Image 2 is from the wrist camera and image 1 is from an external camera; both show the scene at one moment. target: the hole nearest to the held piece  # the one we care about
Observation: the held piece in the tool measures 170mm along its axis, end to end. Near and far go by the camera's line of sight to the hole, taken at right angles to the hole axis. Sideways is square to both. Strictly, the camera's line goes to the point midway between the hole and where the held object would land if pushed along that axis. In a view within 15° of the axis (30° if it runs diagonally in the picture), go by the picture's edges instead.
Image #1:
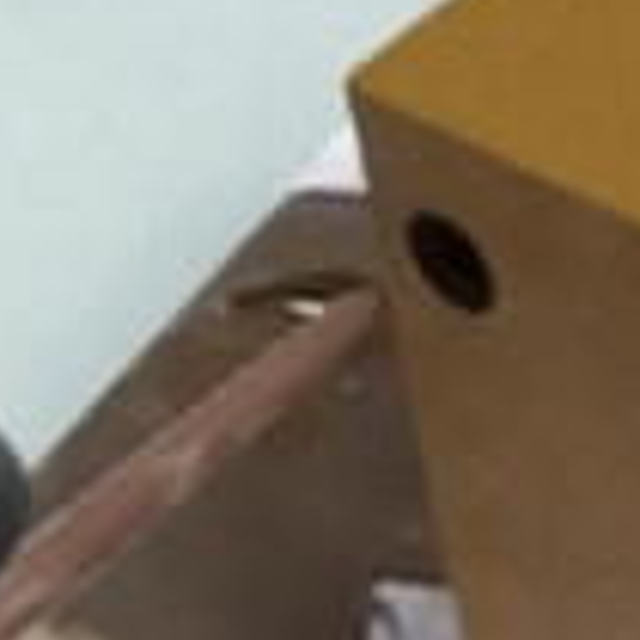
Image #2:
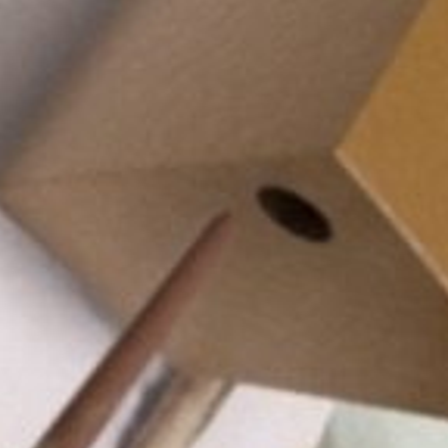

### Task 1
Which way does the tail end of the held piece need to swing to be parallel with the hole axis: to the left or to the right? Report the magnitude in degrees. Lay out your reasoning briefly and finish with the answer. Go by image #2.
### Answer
Leading end at (231, 214)
20 mm back along its center line: (110, 381)
If it were straight, that would be at (119, 385)
The difference has a component of 9.3 px to the left
At about 11.05 px/mm, that's 9.3 / 11.05 = 0.8 mm
Its tail end leans asin(0.8 / 20) = 2° that way, so its leading end points to the right
So: right, 2 deg

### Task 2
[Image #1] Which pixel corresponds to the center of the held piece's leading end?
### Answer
(373, 298)

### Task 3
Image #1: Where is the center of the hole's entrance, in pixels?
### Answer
(450, 262)

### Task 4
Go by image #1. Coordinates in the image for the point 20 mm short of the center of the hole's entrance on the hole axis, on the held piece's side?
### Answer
(247, 419)

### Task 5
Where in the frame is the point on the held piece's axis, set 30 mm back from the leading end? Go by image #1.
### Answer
(67, 551)

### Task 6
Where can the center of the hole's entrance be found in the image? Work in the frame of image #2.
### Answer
(294, 214)

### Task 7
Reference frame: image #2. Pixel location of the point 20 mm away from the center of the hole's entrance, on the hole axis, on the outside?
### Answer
(187, 383)

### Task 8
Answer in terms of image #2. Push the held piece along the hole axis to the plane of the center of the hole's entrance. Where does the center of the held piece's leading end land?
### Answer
(250, 185)

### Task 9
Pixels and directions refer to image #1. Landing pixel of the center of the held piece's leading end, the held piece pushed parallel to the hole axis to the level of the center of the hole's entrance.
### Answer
(411, 269)

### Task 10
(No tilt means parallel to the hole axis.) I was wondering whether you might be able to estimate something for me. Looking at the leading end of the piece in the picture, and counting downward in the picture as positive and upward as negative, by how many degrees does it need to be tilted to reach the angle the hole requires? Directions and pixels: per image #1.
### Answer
+2°

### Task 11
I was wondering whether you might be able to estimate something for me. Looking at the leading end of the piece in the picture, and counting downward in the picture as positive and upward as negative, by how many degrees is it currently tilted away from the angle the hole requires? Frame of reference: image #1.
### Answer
-2°
